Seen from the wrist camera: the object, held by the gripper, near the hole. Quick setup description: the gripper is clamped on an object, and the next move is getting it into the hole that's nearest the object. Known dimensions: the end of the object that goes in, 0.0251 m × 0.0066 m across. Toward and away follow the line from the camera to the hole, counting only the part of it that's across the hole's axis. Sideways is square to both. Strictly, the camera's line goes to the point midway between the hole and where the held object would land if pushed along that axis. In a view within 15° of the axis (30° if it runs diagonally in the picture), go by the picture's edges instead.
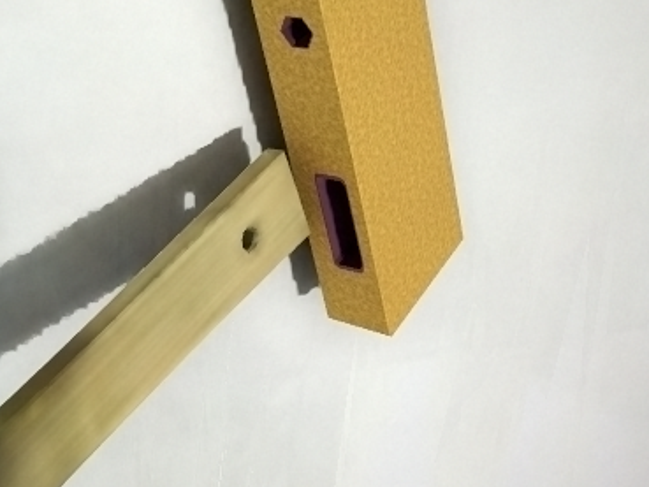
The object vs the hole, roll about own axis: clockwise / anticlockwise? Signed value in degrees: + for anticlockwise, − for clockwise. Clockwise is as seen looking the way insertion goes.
+3
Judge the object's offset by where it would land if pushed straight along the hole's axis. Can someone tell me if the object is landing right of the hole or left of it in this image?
It's landing left of it.
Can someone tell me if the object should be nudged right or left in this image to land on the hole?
It should be nudged right.
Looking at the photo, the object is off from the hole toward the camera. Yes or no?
Yes
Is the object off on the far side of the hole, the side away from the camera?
No
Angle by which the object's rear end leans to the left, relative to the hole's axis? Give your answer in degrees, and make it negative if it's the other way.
0
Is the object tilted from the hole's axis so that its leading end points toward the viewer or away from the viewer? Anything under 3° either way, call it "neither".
neither
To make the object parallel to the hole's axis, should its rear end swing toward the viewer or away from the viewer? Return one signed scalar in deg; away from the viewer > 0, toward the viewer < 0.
-1
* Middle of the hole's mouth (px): (339, 224)
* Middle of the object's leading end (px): (290, 190)
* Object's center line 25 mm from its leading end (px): (230, 250)
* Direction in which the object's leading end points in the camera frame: [0.62, -0.48, 0.62]
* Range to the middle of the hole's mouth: 24.4 cm
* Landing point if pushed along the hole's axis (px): (300, 179)
